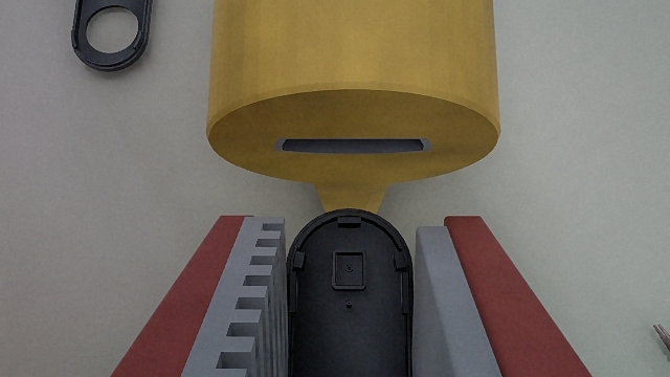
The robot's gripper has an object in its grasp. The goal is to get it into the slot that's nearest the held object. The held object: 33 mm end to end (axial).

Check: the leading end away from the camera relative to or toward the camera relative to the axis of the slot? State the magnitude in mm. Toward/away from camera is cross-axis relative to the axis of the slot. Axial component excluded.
Away, 5 mm

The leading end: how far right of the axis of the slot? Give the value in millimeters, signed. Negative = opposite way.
0

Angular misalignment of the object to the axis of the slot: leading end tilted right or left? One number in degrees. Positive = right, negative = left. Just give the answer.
0

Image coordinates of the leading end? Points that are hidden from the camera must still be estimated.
(349, 208)

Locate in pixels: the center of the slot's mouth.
(352, 146)

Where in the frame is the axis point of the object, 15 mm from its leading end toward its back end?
(349, 341)

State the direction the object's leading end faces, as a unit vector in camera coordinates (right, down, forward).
[0.01, -0.96, 0.29]

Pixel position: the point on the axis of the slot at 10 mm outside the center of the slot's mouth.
(352, 235)

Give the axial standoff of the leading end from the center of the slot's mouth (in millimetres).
6 mm

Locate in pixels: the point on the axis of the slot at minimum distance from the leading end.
(352, 198)

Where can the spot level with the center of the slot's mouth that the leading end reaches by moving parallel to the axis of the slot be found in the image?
(349, 159)

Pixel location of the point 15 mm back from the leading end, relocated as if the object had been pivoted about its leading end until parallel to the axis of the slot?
(349, 342)
